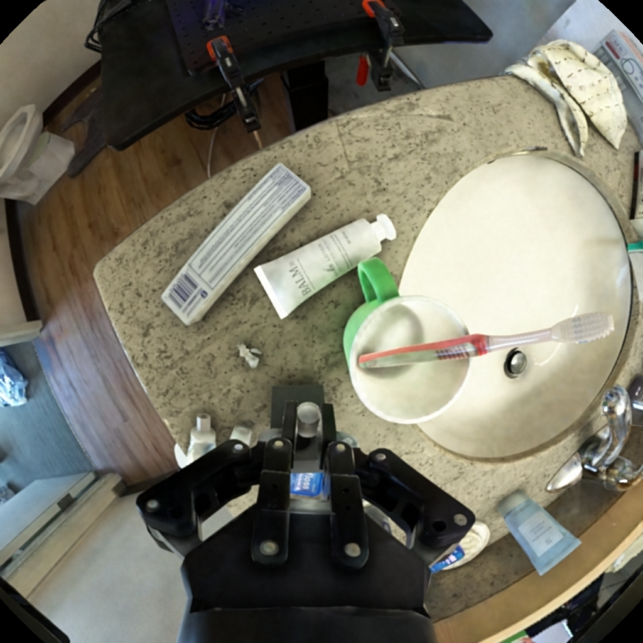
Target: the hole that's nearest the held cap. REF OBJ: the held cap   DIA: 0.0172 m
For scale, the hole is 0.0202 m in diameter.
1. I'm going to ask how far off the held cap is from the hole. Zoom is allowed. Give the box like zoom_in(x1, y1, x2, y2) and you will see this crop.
zoom_in(250, 390, 350, 490)
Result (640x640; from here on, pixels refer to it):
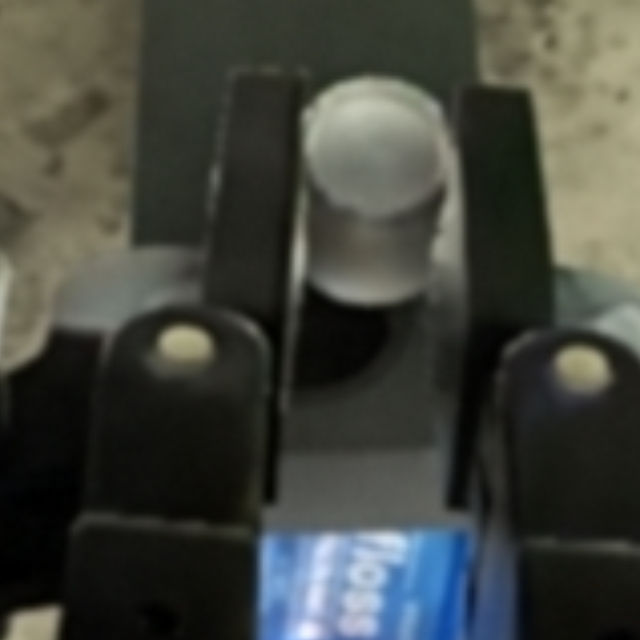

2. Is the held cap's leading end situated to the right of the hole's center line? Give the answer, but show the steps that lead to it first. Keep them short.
Leading end at [369, 226], hole at [299, 306]
Gap along the axis ≈ 18.6 mm
Pushed straight in, it lands at [370, 315]
Its miss has a component of 70.5 px to the right
Scale that way ≈ 9.5 px/mm
Offset = 70.5 / 9.5 = 7.4 mm
Answer: yes

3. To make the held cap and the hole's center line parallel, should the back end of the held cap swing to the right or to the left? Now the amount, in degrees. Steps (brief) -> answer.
Leading end at [369, 226]
10 mm back along its center line: [374, 183]
If it were straight, that would be at [369, 170]
The difference has a component of 4.9 px to the right
At about 10.75 px/mm, that's 4.9 / 10.75 = 0.5 mm
Its back end leans asin(0.5 / 10) = 3° that way, so its leading end points to the left
Answer: left, 3°

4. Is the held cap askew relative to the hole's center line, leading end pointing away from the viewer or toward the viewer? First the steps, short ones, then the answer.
If it were straight, the held cap would be seen about 32° from end-on
It's seen about 24° from end-on
Its back end leans 32 - 24 = 8° toward the viewer, so its leading end points away from the viewer
Answer: away

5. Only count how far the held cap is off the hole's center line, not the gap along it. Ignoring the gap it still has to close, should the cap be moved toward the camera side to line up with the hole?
No
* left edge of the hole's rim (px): [203, 309]
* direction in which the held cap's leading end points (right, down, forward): [-0.09, 0.69, 0.72]
